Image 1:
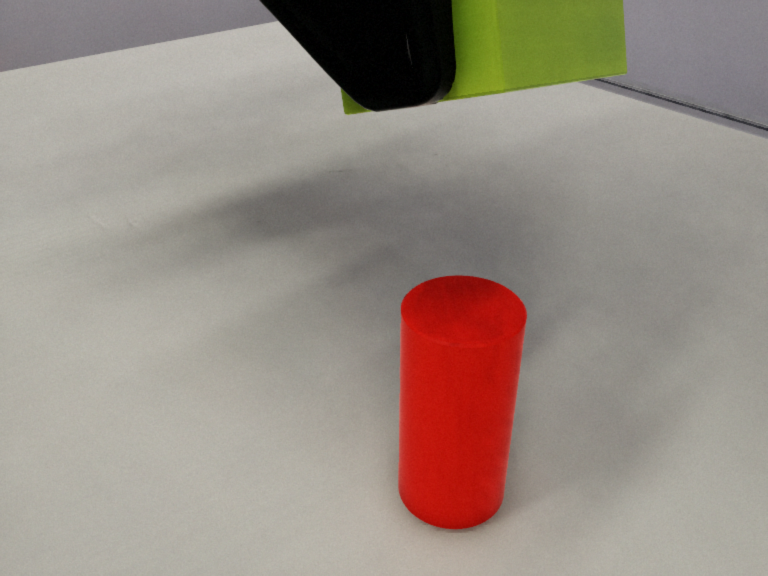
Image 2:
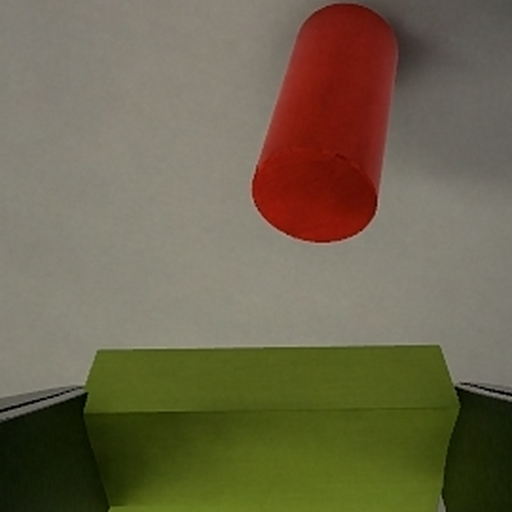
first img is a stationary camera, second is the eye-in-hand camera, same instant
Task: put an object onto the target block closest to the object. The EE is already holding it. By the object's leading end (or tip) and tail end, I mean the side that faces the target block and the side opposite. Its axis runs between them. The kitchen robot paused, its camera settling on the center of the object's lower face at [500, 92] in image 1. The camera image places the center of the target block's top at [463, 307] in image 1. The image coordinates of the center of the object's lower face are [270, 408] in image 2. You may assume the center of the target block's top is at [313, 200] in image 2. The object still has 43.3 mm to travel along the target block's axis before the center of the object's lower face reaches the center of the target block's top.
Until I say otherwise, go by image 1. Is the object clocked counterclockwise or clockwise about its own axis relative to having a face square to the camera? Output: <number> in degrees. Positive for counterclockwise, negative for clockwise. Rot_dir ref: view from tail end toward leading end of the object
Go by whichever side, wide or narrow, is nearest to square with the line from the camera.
-26
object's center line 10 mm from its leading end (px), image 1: [493, 27]
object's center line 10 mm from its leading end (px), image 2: [271, 457]
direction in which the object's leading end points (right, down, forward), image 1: [0.14, 0.96, 0.24]
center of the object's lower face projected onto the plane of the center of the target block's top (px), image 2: [313, 214]
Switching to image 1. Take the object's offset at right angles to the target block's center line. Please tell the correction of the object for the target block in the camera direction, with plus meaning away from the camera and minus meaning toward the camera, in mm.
+2 mm
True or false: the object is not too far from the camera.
True
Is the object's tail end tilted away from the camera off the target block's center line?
yes
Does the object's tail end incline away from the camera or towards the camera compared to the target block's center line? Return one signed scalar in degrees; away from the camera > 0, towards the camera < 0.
+18
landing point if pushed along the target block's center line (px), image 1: [481, 313]
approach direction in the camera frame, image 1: [0.00, 0.84, 0.55]
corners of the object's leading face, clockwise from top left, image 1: [343, 115], [497, 92], [628, 74], [504, 93]
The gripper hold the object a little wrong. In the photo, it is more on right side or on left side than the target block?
Right side
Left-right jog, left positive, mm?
3 mm
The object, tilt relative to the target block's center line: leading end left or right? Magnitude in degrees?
right, 11°
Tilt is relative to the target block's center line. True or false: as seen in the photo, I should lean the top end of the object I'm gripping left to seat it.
False
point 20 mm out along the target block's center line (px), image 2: [295, 279]
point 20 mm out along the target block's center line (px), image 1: [469, 216]
